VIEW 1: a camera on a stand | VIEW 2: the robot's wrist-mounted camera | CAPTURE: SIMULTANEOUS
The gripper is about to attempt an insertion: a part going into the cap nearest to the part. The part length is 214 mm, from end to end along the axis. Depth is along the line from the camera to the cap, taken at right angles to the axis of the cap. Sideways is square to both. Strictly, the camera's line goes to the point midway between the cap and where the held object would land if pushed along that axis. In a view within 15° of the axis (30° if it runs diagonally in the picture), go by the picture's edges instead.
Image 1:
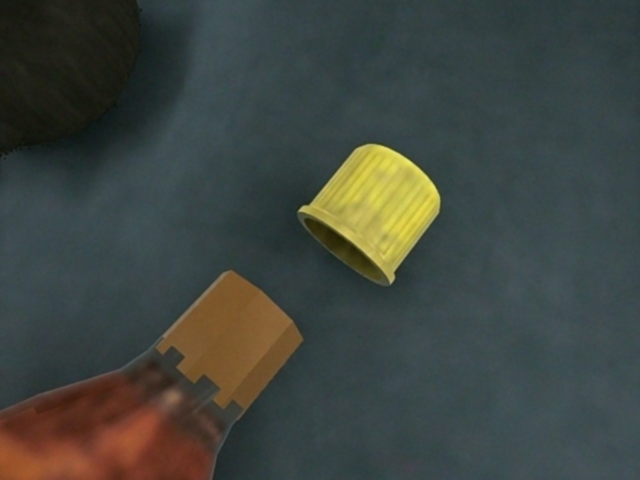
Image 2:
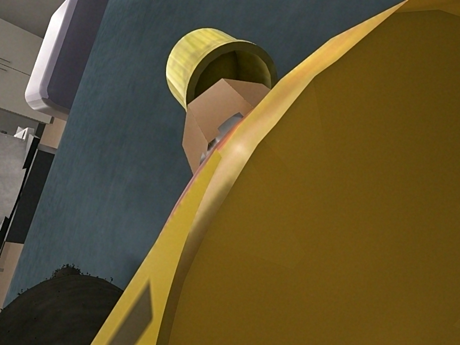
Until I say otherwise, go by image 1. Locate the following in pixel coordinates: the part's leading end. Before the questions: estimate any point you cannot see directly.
(262, 305)
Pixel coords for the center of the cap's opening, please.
(342, 249)
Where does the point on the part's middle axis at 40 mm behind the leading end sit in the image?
(139, 443)
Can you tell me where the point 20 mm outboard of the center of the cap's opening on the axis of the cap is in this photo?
(297, 305)
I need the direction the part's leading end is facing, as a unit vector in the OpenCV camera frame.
[0.62, -0.70, 0.36]
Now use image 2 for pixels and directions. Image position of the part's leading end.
(232, 129)
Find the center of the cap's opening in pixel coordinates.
(234, 94)
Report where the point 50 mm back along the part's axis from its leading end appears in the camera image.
(335, 265)
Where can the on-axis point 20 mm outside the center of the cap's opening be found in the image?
(264, 119)
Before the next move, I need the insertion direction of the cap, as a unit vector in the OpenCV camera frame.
[-0.43, -0.52, 0.74]
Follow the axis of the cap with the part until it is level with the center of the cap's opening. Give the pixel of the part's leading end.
(196, 93)
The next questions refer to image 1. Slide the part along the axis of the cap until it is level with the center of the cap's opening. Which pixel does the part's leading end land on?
(325, 227)
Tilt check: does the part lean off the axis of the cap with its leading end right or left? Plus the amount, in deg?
right, 2°
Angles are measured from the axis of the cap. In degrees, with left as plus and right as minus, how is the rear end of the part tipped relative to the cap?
+2°
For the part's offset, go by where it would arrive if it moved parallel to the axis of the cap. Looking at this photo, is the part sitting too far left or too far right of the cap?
It's sitting too far left.
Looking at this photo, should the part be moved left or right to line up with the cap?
It should be moved right.
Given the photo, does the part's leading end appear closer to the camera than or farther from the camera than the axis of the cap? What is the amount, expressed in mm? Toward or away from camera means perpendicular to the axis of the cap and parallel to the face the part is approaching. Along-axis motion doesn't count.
closer, 10.8 mm
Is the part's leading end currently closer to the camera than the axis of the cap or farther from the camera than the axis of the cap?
closer
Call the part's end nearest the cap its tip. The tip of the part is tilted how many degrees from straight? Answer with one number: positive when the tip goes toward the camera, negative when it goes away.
-12°
